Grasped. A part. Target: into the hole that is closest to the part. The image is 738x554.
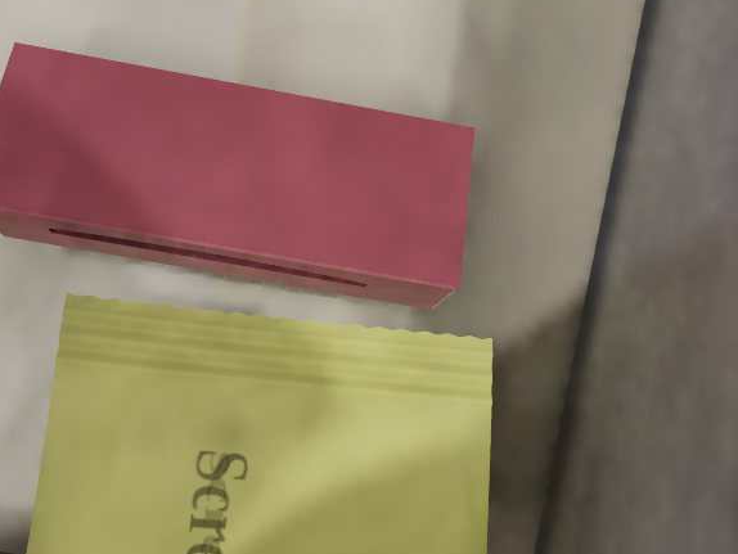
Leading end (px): (284, 314)
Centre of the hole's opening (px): (209, 256)
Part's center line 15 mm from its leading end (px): (271, 428)
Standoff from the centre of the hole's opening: 15.6 mm
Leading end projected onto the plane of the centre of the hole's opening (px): (303, 208)
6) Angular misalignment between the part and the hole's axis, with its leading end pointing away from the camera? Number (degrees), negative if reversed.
-9
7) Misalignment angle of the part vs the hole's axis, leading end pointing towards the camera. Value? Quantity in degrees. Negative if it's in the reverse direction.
9
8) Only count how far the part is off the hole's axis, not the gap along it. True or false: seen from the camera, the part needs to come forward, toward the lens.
False
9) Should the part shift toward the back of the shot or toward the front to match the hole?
Toward the back
